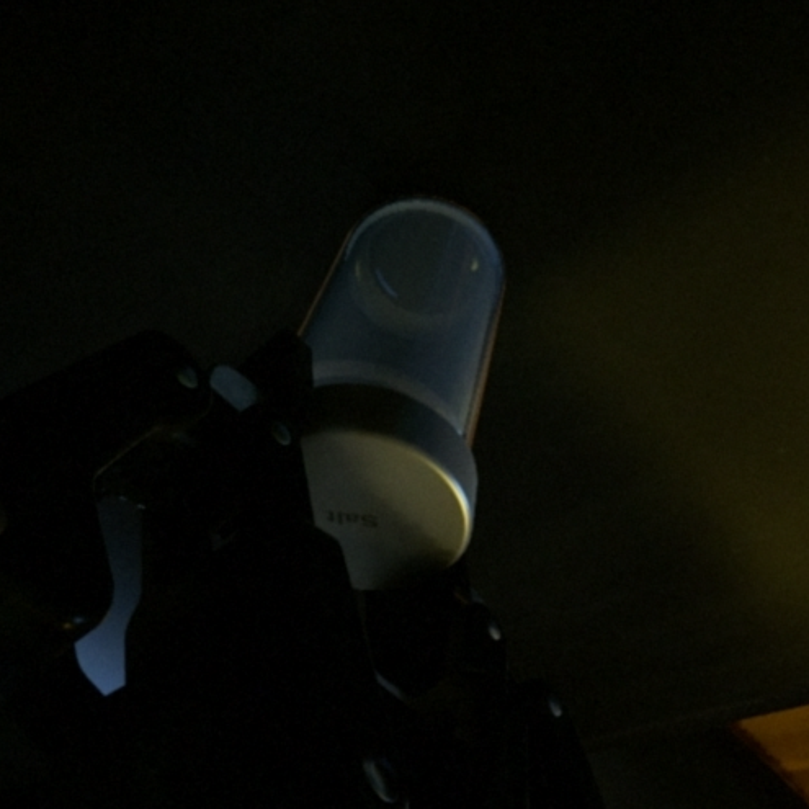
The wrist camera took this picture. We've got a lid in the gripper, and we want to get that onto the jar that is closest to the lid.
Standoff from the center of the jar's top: 3.9 mm
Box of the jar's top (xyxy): [261, 370, 461, 525]
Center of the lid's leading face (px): (364, 470)
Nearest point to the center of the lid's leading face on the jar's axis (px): (354, 466)
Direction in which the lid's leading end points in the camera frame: [0.18, -0.67, 0.72]
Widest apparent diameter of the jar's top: 207 px
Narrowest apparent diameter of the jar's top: 146 px
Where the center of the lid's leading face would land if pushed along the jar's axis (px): (369, 457)
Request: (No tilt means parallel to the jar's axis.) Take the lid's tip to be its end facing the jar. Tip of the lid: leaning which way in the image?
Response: Left
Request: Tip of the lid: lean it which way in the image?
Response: Right
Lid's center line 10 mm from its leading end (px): (355, 506)
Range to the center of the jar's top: 16.8 cm
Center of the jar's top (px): (359, 453)
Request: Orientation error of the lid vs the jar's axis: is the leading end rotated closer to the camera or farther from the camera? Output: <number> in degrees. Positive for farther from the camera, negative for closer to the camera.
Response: 1
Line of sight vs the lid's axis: 45°
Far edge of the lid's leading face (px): (340, 538)
